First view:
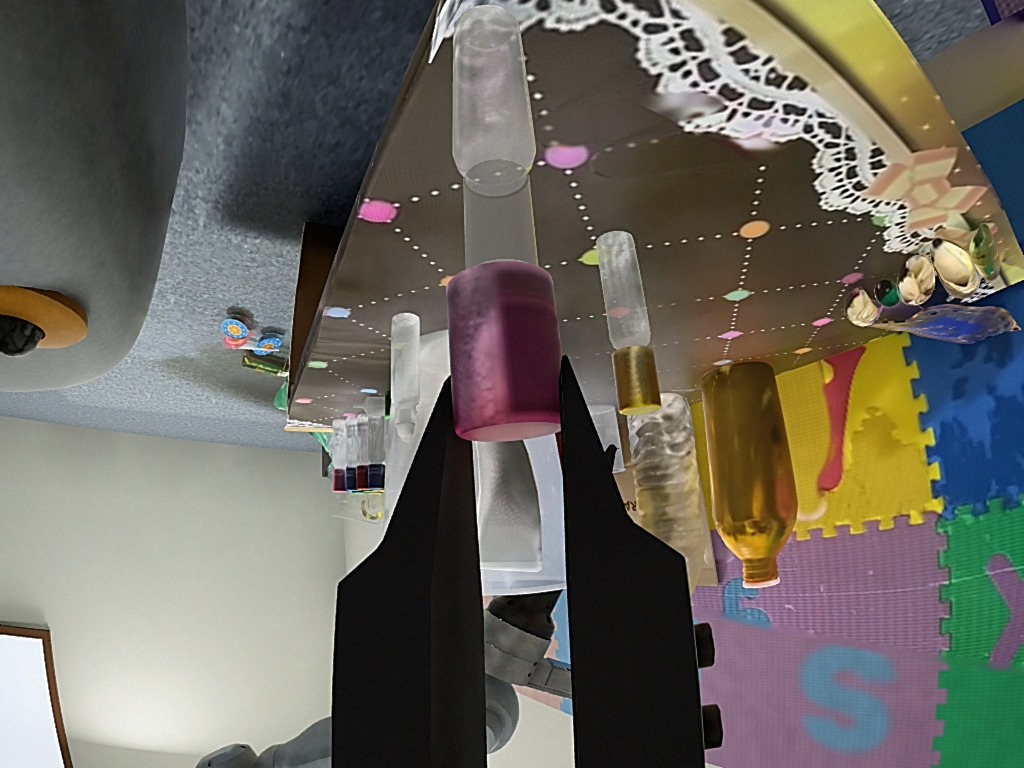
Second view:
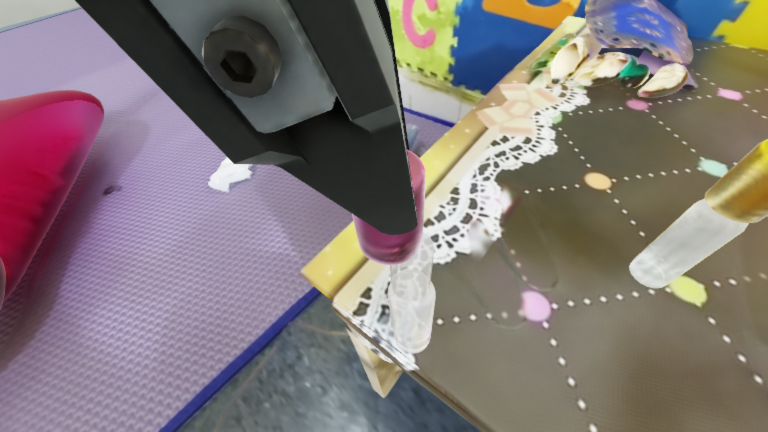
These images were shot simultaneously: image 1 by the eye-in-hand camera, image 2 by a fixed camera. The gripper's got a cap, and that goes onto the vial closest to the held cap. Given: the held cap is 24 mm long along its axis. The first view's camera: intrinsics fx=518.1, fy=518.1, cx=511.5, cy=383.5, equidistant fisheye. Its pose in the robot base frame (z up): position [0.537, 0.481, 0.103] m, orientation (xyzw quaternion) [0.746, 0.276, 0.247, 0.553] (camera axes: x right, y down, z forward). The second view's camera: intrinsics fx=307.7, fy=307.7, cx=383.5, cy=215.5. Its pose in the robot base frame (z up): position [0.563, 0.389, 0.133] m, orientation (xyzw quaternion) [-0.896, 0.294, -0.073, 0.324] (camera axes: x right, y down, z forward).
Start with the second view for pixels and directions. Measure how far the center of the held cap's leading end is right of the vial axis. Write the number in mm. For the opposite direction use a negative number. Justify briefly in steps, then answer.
Leading end at (390, 237), vial at (411, 247)
Gap along the axis ≈ 4.5 mm
Pushed straight on, it lands at (390, 246)
Its miss has a component of 20.2 px left
Scale that way ≈ 3.68 px/mm
Offset = 20.2 / 3.68 = 5.5 mm
So: -5.5
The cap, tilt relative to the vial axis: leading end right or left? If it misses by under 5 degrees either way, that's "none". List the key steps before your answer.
Leading end at (390, 237)
10 mm back along its center line: (388, 212)
If it were straight, that would be at (388, 213)
The difference has a component of 0.1 px left
At about 4.23 px/mm, that's 0.1 / 4.23 = 0.0 mm
Its back end leans asin(0.0 / 10) = 0° that way
So: none
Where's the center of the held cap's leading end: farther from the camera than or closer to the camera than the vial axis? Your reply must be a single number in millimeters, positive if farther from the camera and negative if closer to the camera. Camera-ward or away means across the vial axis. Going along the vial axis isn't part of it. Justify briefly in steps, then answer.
The second view: leading end at (390, 237), vial at (411, 247)
The first view: leading end at (499, 286), vial at (502, 276)
Let g be the gap along the axis, d the offset away from the second view's camera, and s the offset to the right in the second view
s ≈ -5.5 mm
In the second view it looks 2.5 mm out along the axis: 0.54 g + 0.84 d + 0.05 s = 2.5
In the first view it looks 1.5 mm out along the axis: 0.89 g - 0.08 d + 0.45 s = 1.5
Solving: g = 4.5 mm, d = 0.4 mm
So: +0.4
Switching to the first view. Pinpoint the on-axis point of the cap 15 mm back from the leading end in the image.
(507, 376)
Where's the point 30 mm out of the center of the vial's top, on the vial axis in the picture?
(513, 452)
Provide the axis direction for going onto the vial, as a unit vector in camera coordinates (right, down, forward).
[-0.06, -0.96, 0.27]
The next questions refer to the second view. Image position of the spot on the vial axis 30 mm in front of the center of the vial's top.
(412, 164)
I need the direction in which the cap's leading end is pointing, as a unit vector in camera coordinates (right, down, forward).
[0.06, 0.65, 0.76]
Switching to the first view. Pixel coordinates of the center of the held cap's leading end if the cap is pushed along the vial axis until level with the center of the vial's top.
(497, 261)
